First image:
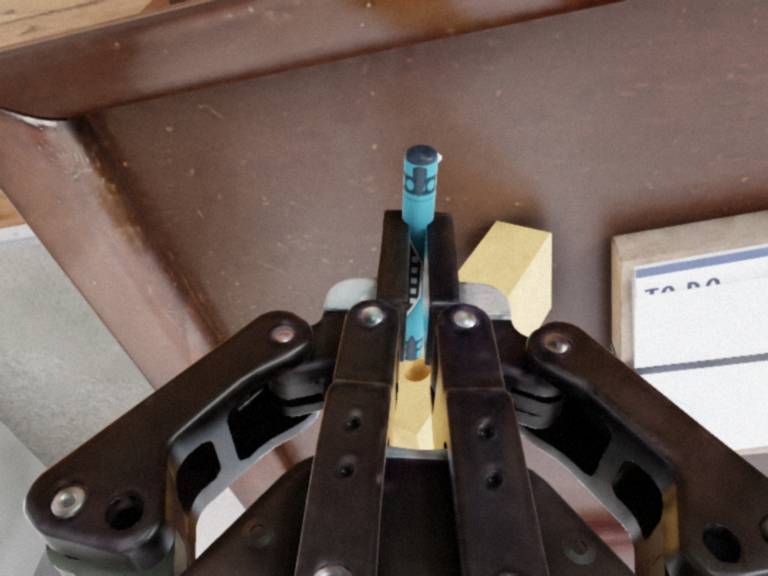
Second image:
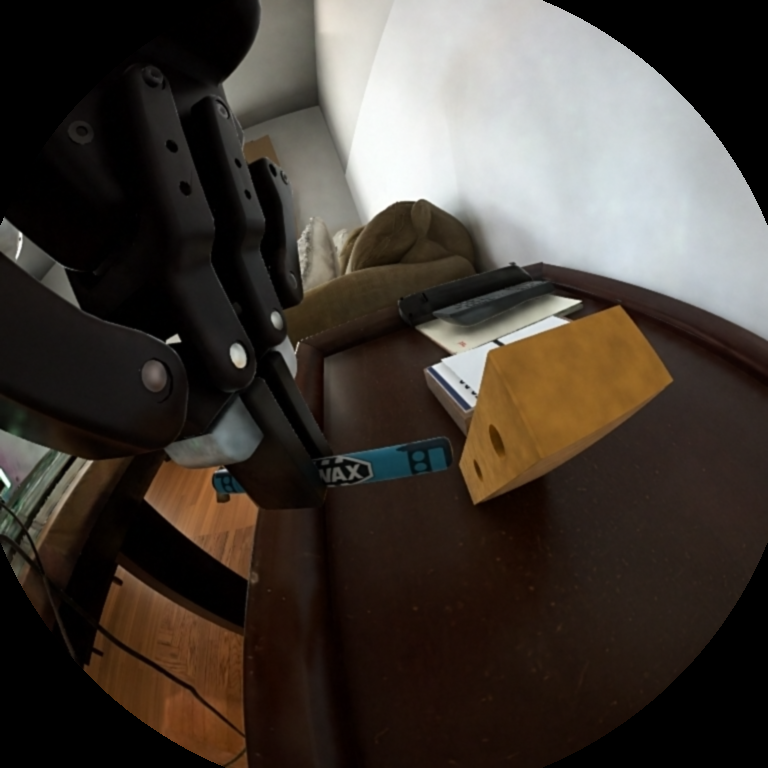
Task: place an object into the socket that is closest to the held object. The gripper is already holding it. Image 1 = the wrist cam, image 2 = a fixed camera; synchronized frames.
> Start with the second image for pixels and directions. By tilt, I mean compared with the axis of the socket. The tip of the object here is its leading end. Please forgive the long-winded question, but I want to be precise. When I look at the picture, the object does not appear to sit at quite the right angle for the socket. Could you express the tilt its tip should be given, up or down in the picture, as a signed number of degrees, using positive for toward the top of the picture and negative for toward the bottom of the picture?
+9°
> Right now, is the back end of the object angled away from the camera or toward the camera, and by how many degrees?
Away from the camera, 6 degrees
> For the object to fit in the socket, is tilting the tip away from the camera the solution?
Yes
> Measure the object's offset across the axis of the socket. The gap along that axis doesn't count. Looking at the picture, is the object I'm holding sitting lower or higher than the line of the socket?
higher
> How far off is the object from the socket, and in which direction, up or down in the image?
2.2 mm up
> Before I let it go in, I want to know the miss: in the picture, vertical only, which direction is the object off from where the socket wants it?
Up
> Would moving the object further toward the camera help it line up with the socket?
No
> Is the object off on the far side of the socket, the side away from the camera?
No
